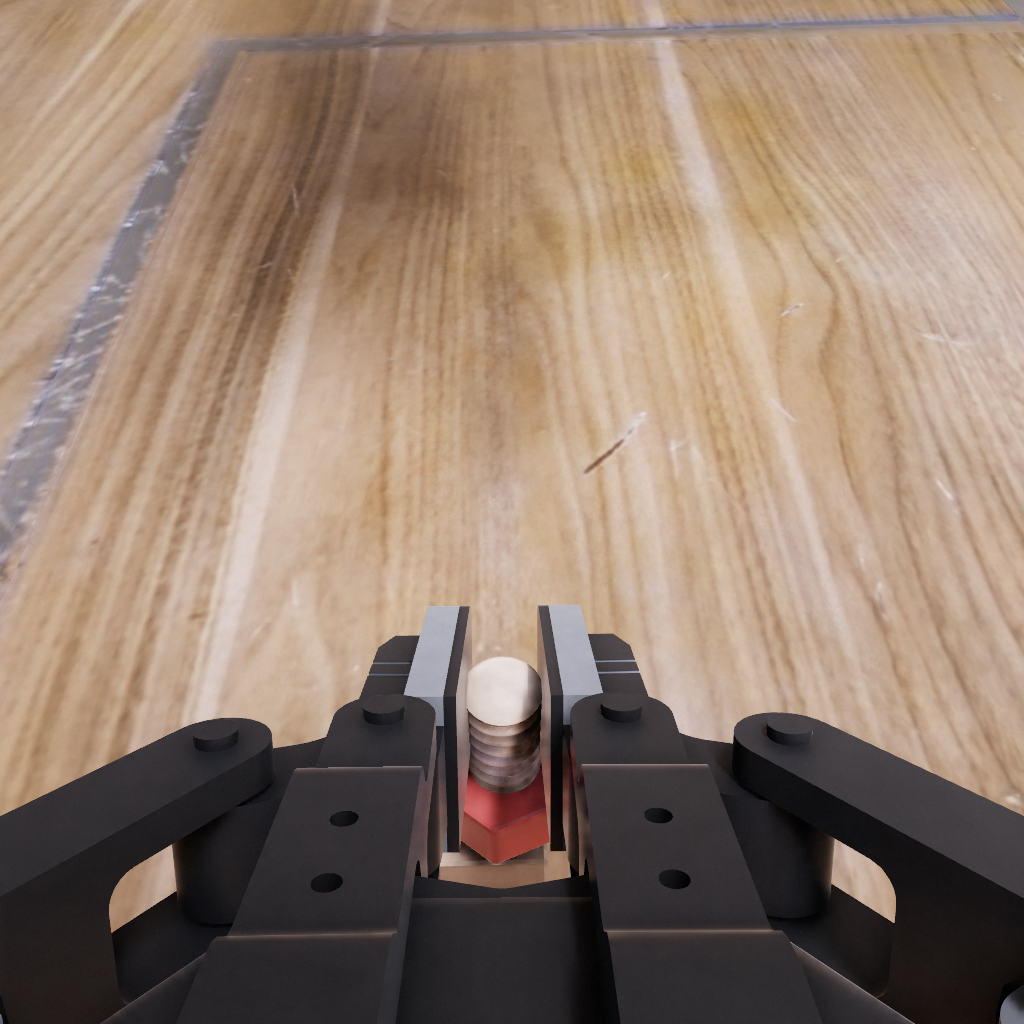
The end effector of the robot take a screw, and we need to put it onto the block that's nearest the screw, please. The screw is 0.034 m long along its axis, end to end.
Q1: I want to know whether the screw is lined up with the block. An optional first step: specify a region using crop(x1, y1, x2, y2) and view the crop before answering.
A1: crop(270, 524, 770, 1024)
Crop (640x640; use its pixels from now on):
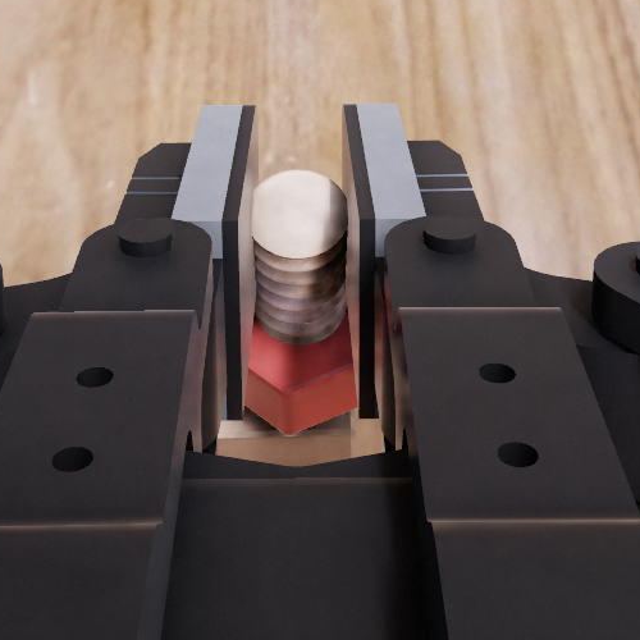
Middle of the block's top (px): [245, 333]
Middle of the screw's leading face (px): [299, 347]
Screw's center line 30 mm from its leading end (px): [297, 226]
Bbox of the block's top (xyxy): [130, 239, 356, 439]
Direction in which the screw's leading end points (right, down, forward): [0.00, 0.69, 0.72]
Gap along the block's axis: 4 mm
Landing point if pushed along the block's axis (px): [301, 362]
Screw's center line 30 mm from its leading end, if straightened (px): [290, 224]
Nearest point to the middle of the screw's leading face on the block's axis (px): [243, 318]
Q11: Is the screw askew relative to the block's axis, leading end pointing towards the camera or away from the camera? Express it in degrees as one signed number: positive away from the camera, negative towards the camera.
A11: 1
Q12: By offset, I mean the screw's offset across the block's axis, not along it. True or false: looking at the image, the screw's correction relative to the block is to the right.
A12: False
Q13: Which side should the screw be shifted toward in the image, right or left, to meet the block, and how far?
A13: Left, 7 mm
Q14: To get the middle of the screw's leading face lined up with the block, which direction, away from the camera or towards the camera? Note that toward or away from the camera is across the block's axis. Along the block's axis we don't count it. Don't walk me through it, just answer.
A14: Away
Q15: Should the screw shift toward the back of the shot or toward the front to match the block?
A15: Toward the back
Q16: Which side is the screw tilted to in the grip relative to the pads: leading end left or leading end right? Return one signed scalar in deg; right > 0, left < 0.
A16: 0
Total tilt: 2°
